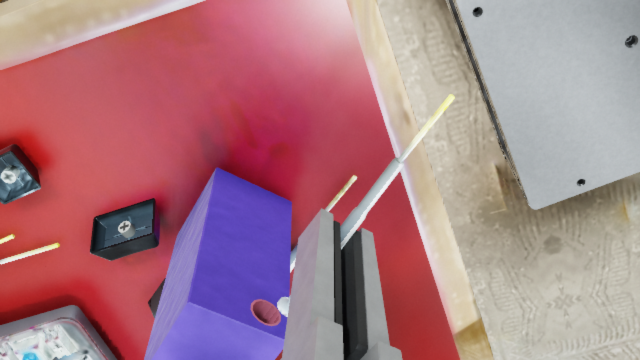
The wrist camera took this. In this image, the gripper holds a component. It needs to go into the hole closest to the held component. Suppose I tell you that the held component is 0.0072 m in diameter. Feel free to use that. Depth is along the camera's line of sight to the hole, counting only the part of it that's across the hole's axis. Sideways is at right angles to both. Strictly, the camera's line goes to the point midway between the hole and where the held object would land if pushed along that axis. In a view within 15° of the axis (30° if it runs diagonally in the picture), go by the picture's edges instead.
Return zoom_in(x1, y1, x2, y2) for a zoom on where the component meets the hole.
zoom_in(240, 250, 350, 360)
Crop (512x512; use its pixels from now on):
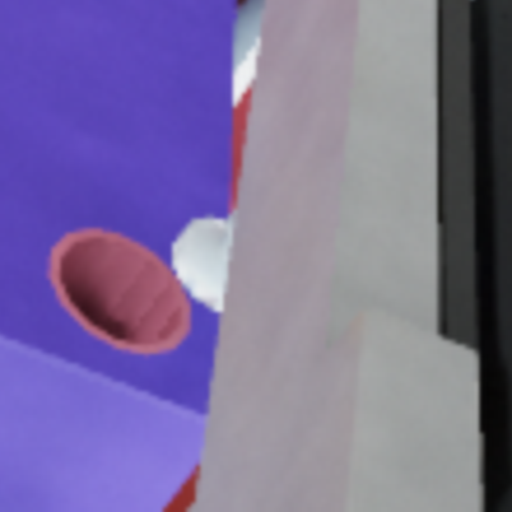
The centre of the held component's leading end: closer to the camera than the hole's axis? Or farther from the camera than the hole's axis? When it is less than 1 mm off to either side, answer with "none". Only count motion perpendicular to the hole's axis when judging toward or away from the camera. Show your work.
Leading end at (215, 277), hole at (120, 290)
Gap along the axis ≈ 3.1 mm
Pushed straight in, it lands at (193, 307)
Its miss has a component of 30.5 px farther from the camera
Scale that way ≈ 9.41 px/mm
Offset = 30.5 / 9.41 = 3.2 mm
Answer: Farther
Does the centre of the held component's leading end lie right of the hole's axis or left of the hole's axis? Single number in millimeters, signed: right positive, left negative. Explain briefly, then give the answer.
Leading end at (215, 277), hole at (120, 290)
Gap along the axis ≈ 3.1 mm
Pushed straight in, it lands at (193, 307)
Its miss has a component of 68.6 px right
Scale that way ≈ 14.84 px/mm
Offset = 68.6 / 14.84 = 4.6 mm
Answer: 4.6
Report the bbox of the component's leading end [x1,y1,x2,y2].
[169, 236, 260, 319]
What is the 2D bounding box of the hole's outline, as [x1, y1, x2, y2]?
[60, 237, 180, 344]
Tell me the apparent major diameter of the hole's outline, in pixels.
137
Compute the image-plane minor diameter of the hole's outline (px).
86
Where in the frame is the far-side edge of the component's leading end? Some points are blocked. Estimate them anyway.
(233, 251)
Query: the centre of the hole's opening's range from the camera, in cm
21.1 cm
